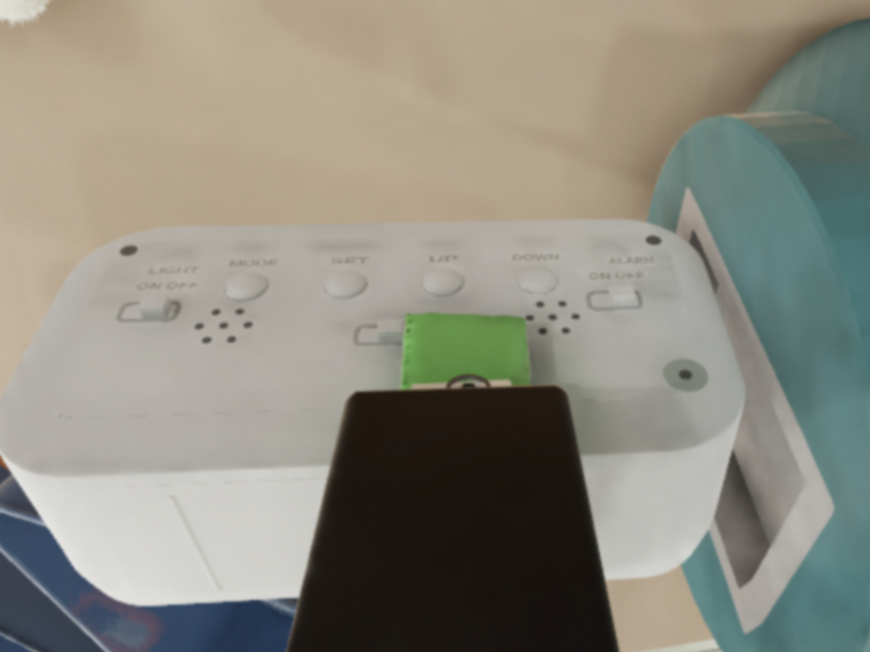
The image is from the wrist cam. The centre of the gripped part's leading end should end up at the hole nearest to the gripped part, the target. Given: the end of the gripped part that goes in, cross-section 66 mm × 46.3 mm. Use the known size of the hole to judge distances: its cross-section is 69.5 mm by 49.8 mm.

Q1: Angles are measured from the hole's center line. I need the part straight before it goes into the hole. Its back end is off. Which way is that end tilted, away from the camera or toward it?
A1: Away from the camera.
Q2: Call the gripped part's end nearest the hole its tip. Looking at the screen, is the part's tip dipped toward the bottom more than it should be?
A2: Yes
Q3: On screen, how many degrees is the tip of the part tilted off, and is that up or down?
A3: 5°, down
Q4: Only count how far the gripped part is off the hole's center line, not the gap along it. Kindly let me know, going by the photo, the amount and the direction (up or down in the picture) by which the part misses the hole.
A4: Up, 5 mm
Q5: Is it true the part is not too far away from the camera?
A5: Yes
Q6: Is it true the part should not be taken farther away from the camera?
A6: No
